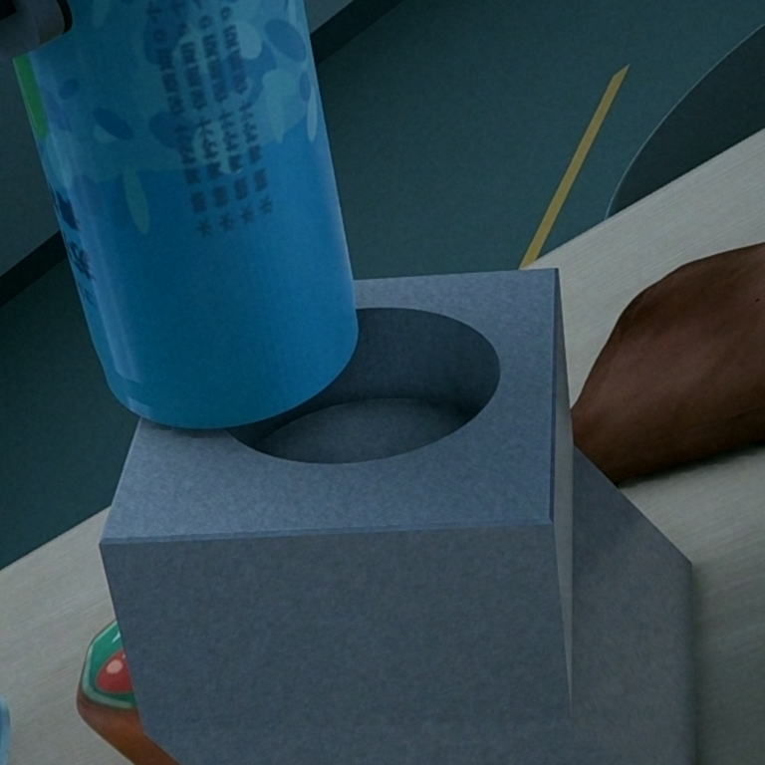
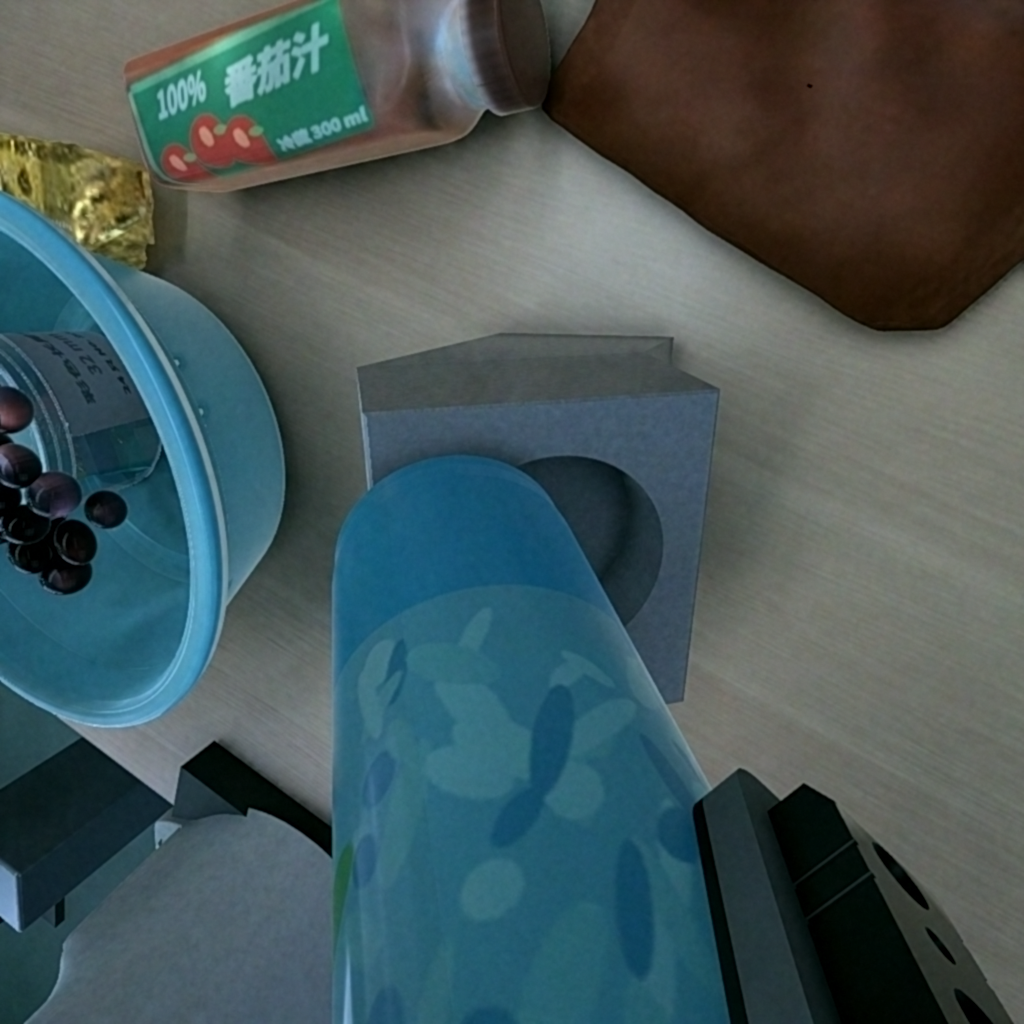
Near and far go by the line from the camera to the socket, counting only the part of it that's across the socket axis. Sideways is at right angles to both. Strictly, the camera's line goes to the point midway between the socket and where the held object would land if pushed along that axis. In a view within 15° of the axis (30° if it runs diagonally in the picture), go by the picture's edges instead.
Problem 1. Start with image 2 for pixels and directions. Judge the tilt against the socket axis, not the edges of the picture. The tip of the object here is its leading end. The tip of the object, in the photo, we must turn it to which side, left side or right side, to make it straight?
left
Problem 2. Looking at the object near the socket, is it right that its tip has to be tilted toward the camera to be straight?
No
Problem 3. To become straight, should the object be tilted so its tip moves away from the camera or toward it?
It should be tilted so its tip moves away from the camera.
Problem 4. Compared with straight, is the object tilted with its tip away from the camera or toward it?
It's tilted with its tip toward the camera.
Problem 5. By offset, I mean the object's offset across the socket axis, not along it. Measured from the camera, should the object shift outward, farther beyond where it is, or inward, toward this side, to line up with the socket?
Outward
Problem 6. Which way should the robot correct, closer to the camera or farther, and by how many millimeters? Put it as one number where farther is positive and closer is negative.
+16.6 mm
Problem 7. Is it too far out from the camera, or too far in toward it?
Too far in toward the camera, 16.6 mm.
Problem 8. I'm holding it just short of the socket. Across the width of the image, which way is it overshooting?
To the left.
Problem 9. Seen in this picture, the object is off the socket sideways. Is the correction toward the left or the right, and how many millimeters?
Toward the right, 20.6 mm
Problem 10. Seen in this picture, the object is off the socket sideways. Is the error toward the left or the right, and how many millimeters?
Toward the left, 20.6 mm
